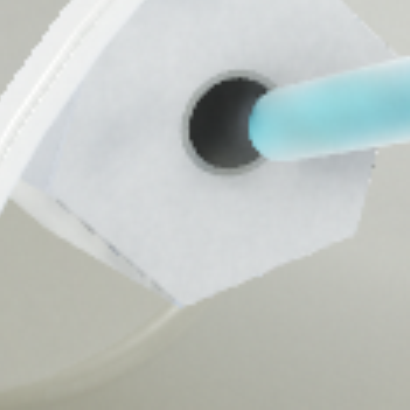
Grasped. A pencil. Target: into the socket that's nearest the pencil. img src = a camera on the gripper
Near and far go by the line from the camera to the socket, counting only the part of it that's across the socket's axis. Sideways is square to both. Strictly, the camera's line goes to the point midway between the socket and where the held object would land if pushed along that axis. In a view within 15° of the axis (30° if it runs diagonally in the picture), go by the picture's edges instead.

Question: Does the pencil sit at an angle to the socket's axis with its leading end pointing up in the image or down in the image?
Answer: Down
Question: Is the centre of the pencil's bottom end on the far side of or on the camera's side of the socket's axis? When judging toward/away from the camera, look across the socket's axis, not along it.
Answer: Far side
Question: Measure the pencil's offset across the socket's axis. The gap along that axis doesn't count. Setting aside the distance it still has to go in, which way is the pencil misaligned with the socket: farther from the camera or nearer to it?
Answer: Farther
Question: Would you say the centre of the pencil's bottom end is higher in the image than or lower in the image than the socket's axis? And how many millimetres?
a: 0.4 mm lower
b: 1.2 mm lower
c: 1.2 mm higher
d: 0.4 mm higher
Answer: c
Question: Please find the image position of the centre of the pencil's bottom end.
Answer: [281, 124]
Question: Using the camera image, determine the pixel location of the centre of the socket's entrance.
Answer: [234, 122]
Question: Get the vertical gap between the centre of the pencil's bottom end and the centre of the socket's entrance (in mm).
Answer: 9.0 mm
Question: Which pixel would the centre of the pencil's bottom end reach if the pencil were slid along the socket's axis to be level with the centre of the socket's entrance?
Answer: [252, 115]
